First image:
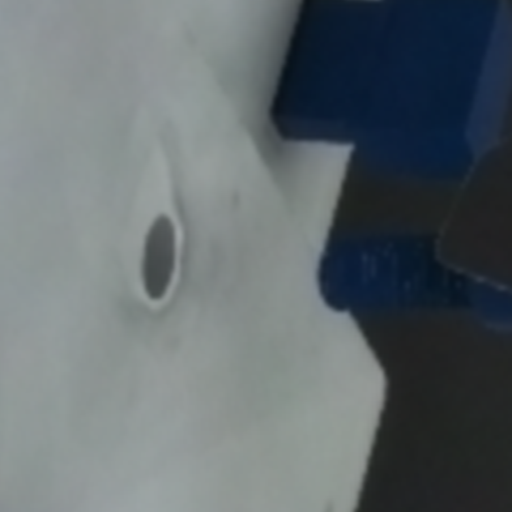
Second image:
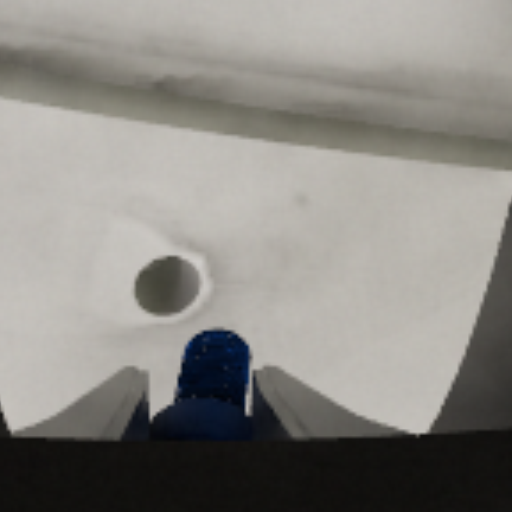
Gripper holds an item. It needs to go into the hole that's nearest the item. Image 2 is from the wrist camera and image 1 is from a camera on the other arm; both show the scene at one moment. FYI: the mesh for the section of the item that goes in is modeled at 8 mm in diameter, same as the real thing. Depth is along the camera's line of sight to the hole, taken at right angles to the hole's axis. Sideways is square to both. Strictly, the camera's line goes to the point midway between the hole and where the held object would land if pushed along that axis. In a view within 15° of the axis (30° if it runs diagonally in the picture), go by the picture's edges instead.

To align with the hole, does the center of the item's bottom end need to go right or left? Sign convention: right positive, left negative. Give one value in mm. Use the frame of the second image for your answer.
-1.7
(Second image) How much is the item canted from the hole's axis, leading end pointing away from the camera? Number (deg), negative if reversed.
8
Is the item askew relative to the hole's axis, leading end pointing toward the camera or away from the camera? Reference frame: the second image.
away
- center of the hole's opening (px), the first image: [160, 257]
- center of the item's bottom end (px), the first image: [340, 273]
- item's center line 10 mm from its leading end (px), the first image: [419, 271]
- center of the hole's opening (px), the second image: [167, 286]
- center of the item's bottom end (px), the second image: [217, 354]
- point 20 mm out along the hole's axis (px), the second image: [204, 361]
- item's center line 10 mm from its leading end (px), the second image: [210, 396]
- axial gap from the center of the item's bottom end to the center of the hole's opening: 18.9 mm
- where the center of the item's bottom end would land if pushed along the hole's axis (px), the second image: [181, 284]
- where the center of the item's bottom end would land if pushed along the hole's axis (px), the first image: [166, 260]
